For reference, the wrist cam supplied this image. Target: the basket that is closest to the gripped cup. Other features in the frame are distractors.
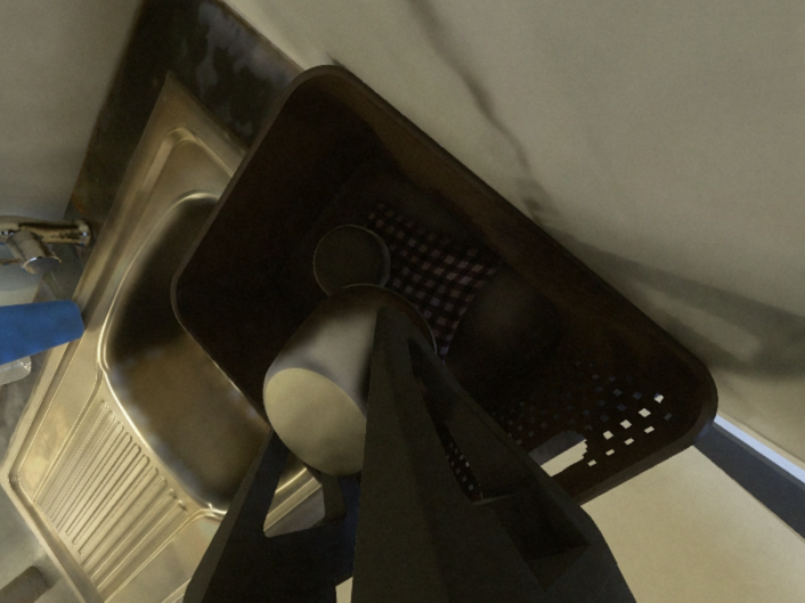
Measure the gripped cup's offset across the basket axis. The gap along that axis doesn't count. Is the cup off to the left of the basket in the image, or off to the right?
It's off to the right.
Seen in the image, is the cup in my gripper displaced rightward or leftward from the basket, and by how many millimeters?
Rightward, 2.9 mm
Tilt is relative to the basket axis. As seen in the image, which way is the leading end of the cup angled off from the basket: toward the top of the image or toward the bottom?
top
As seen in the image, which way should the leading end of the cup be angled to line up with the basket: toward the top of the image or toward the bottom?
bottom
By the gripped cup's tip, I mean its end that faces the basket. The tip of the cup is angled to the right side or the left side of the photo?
It is angled to the right side.
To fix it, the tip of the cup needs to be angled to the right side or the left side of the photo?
It needs to be angled to the left side.
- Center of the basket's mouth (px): (370, 336)
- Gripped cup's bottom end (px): (372, 343)
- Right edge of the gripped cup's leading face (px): (436, 355)
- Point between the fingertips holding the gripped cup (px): (346, 345)
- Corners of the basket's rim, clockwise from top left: (314, 52), (741, 406), (417, 577), (169, 299)
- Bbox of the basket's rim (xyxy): [169, 52, 741, 577]
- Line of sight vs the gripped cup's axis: 38°
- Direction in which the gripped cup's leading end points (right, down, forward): [0.39, -0.28, 0.88]
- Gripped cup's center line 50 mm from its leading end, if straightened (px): (330, 401)
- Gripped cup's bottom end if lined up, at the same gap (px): (366, 341)
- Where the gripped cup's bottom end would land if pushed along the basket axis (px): (375, 338)
